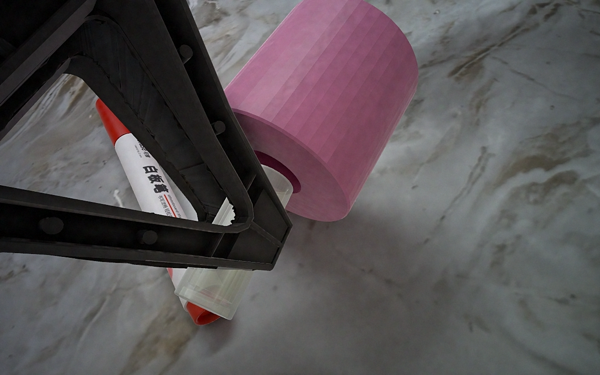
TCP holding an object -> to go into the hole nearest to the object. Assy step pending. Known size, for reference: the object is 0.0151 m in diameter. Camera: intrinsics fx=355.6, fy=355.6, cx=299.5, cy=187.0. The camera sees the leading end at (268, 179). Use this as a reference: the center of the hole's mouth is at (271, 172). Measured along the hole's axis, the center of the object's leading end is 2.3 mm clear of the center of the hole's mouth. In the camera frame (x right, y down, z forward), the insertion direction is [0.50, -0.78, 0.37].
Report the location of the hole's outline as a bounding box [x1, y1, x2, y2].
[243, 149, 301, 193]

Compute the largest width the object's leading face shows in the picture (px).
55

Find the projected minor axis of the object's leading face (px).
22

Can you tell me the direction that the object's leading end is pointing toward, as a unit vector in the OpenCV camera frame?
[0.39, -0.82, 0.41]

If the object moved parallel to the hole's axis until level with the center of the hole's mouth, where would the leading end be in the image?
(272, 172)

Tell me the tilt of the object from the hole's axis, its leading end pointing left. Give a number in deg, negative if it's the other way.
6

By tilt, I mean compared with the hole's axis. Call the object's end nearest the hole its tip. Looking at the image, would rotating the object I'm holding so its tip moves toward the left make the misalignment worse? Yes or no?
Yes

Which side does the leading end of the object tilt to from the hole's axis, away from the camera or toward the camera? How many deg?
3° away

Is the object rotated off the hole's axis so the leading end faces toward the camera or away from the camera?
Away
